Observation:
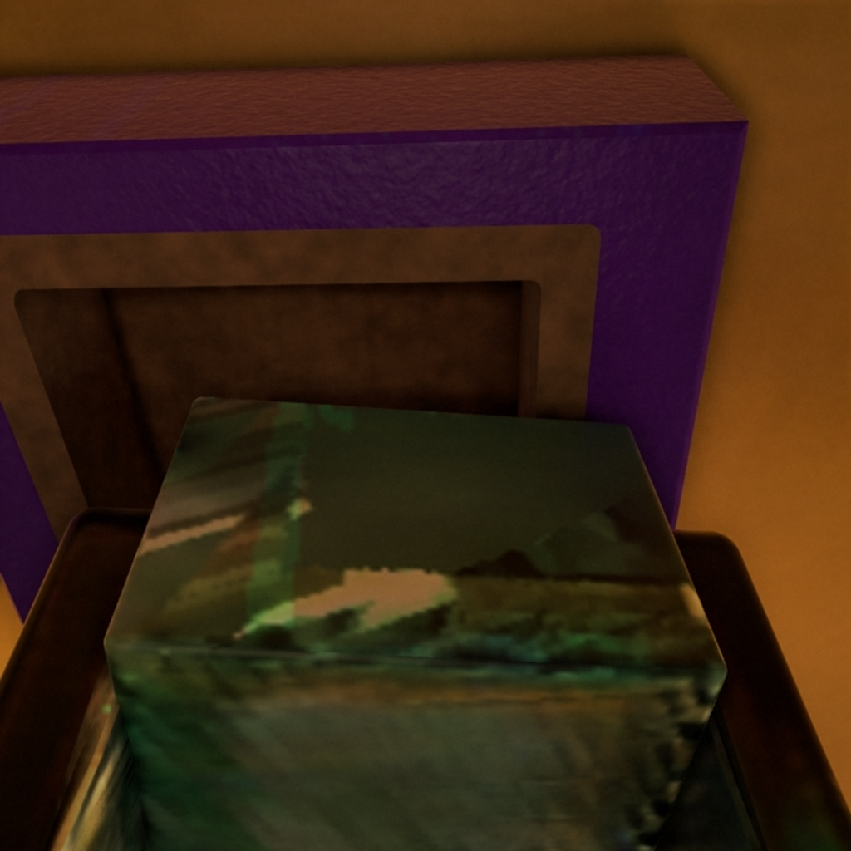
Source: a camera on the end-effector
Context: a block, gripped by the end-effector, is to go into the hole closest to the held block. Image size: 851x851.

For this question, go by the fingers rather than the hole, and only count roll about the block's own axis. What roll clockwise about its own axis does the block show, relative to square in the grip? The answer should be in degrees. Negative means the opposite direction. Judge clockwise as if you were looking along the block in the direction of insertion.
0
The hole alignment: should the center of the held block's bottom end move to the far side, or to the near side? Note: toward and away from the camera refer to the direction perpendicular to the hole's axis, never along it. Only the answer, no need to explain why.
near side
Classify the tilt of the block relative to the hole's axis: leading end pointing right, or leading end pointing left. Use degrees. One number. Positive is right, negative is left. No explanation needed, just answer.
-1
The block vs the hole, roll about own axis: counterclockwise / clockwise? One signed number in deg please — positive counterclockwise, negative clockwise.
-6
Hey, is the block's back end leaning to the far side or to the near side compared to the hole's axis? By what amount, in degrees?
1° to the near side
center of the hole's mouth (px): (305, 499)
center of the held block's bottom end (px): (401, 572)
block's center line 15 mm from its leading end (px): (400, 697)
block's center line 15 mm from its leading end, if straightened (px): (396, 699)
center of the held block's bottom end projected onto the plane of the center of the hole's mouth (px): (402, 552)
